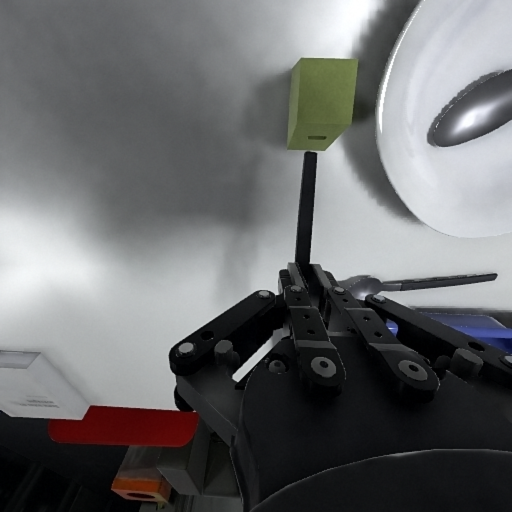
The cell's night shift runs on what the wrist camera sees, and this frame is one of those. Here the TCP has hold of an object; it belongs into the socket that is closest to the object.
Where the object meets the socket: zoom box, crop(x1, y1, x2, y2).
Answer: crop(260, 100, 360, 200)
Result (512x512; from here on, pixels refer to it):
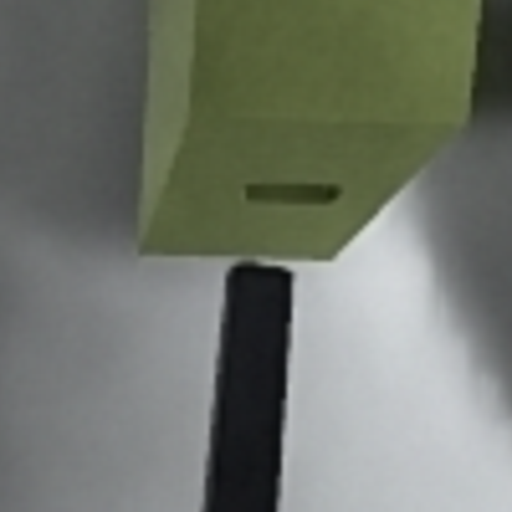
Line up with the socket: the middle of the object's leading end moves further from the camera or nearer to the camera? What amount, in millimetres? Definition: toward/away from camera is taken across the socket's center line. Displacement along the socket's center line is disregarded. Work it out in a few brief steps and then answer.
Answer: Leading end at (261, 264), socket at (291, 193)
Gap along the axis ≈ 11.8 mm
Pushed straight in, it lands at (269, 165)
Its miss has a component of 28.7 px nearer to the camera
Scale that way ≈ 2.63 px/mm
Offset = 28.7 / 2.63 = 10.9 mm
Final answer: further, 10.9 mm
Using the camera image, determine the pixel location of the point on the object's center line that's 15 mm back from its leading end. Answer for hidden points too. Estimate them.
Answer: (251, 386)
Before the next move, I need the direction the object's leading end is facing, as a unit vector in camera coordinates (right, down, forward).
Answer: [0.04, -0.98, -0.19]
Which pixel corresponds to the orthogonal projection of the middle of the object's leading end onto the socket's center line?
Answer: (283, 285)
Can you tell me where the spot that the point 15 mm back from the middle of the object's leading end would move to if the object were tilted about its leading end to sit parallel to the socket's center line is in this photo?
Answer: (251, 386)
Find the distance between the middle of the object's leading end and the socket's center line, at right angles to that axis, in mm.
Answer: 11.4 mm
